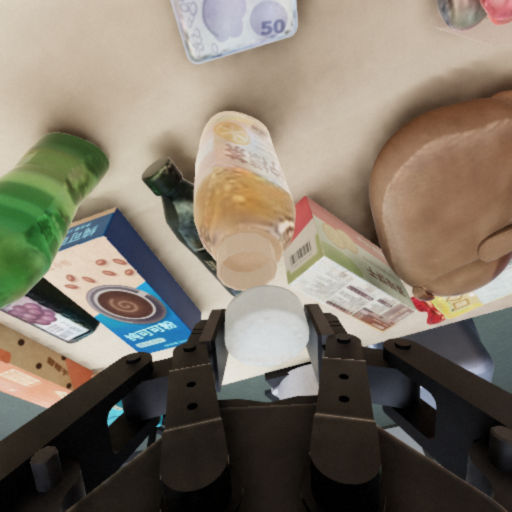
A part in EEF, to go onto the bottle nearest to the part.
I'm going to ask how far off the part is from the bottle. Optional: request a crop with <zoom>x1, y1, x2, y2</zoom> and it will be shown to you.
<zoom>200, 200, 350, 350</zoom>
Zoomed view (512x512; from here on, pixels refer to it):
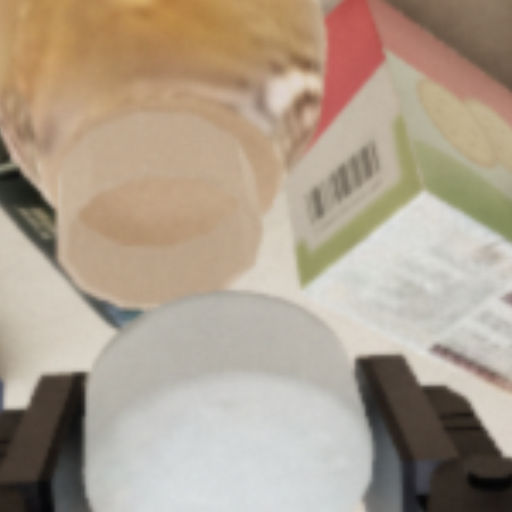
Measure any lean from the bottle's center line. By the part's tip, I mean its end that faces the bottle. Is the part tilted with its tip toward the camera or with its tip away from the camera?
It's tilted 10° with its tip away from the camera.
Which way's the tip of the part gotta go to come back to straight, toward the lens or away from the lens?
Toward
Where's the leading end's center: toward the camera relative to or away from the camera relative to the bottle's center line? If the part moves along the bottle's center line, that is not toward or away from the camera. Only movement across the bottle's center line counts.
Away
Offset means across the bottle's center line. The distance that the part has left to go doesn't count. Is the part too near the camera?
No
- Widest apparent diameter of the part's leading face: 267 px
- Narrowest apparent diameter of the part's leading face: 193 px
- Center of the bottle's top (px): (160, 245)
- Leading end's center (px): (218, 391)
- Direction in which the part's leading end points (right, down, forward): [-0.07, -0.55, 0.83]
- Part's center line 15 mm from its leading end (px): (229, 471)
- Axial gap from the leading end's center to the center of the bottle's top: 26 mm
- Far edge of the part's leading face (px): (225, 482)
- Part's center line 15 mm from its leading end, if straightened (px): (228, 483)
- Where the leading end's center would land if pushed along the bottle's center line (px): (204, 261)
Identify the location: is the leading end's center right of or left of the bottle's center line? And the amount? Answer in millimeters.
Right, 7 mm
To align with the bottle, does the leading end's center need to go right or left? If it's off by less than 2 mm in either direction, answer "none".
Left
